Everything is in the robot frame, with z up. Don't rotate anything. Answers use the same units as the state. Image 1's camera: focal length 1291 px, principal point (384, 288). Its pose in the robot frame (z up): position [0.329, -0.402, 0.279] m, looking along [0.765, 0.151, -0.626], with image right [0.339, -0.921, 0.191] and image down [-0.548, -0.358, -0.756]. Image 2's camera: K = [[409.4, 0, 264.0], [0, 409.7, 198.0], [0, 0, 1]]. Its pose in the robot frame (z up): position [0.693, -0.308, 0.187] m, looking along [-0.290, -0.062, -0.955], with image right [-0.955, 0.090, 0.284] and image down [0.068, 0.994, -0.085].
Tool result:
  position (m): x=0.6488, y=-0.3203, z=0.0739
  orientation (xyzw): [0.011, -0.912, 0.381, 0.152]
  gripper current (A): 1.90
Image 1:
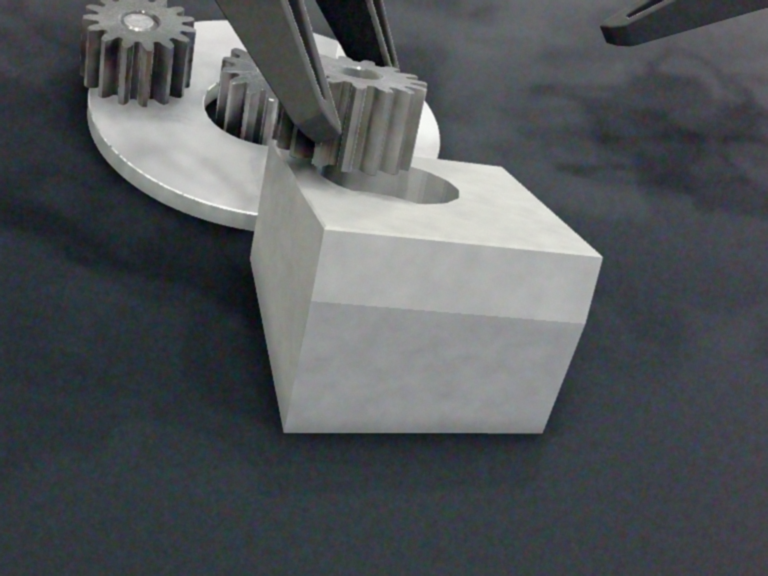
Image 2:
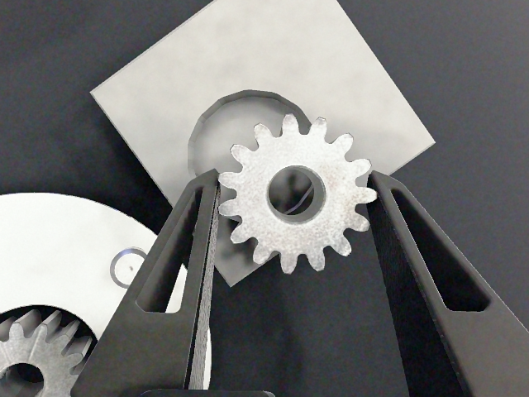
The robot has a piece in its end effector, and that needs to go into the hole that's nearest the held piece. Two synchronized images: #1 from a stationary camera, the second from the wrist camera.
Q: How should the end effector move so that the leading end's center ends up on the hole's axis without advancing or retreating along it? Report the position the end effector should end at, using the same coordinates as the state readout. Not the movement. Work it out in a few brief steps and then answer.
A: Now at x=0.6488, y=-0.3203, z=0.0739
Move by x=0.0112, y=-0.0128, z=-0.0022
x: 0.6488 + 0.0112 = 0.6600
y: -0.3203 - 0.0128 = -0.3331
z: 0.0739 - 0.0022 = 0.0717
=> x=0.6600, y=-0.3331, z=0.0717
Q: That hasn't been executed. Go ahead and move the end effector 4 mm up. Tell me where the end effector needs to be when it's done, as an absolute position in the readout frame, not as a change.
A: x=0.6488, y=-0.3203, z=0.0779
